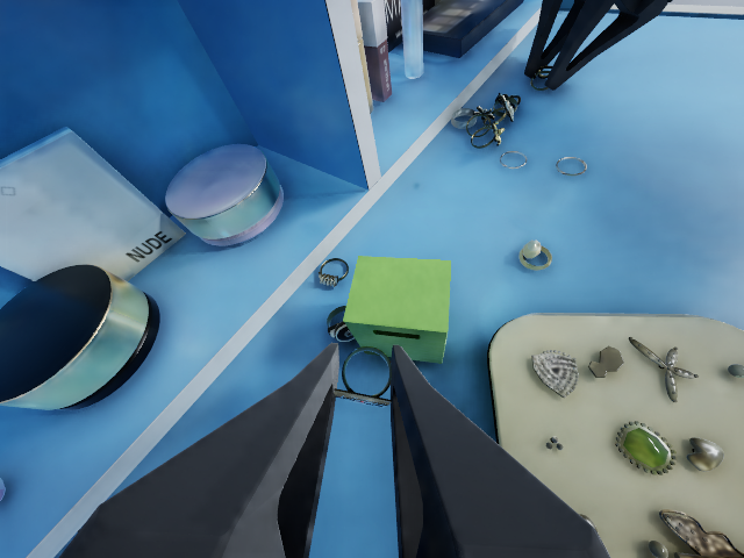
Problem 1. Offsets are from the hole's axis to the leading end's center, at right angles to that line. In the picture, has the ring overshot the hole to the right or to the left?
It has overshot to the left.
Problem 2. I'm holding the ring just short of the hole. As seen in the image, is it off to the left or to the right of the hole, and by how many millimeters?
To the left, 9 mm
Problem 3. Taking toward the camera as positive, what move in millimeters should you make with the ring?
-6 mm
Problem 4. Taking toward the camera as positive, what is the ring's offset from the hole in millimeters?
6 mm
